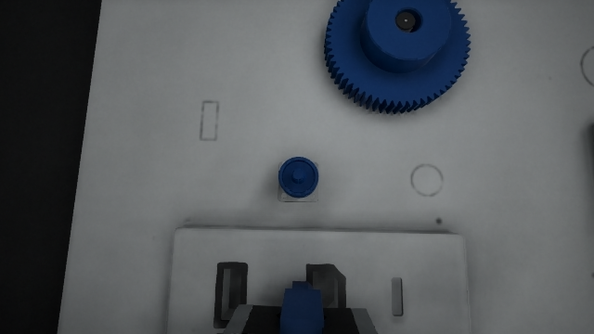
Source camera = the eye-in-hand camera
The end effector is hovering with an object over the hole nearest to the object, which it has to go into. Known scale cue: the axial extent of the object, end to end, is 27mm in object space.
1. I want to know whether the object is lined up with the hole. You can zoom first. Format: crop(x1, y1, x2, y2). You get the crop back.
crop(250, 194, 390, 334)
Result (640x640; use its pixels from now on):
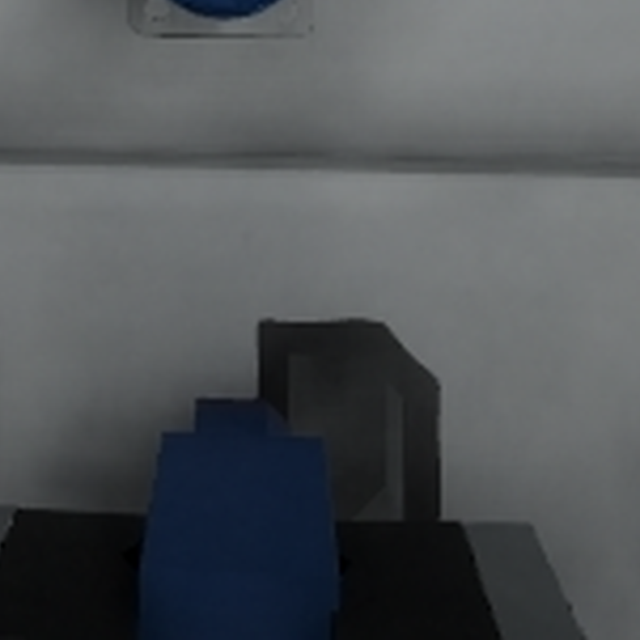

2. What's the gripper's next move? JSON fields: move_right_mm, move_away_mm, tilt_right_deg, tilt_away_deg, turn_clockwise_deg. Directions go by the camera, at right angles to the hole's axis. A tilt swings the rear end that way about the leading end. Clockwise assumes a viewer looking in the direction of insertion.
{"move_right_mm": 9.0, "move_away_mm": -1.0, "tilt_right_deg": 2, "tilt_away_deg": -7, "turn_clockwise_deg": 0}

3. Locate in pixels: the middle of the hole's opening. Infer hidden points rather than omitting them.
(346, 469)

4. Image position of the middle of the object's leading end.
(241, 499)

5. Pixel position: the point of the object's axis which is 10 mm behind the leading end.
(239, 574)

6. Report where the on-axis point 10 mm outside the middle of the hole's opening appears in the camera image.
(358, 522)

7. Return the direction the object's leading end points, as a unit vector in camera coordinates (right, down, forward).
[0.04, 0.00, 1.00]

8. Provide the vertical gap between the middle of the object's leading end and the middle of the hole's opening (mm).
1.1

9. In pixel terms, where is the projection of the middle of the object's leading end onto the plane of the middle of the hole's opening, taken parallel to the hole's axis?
(241, 494)

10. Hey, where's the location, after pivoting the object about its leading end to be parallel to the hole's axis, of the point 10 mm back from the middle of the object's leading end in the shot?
(241, 557)
